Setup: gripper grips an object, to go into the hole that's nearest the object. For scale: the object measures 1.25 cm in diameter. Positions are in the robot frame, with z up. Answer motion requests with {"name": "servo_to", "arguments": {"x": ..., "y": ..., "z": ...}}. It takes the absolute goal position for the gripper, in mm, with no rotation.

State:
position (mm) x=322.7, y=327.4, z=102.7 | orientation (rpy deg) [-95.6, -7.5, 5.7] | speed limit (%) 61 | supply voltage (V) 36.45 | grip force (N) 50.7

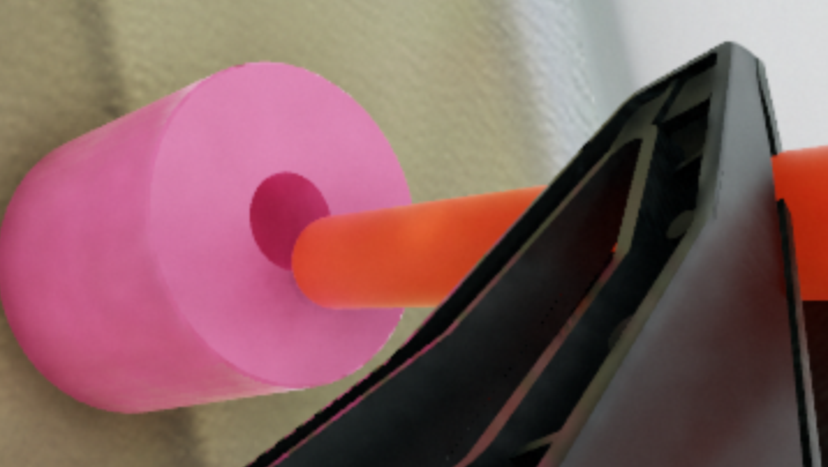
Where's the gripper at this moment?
x=322.7, y=327.4, z=102.7
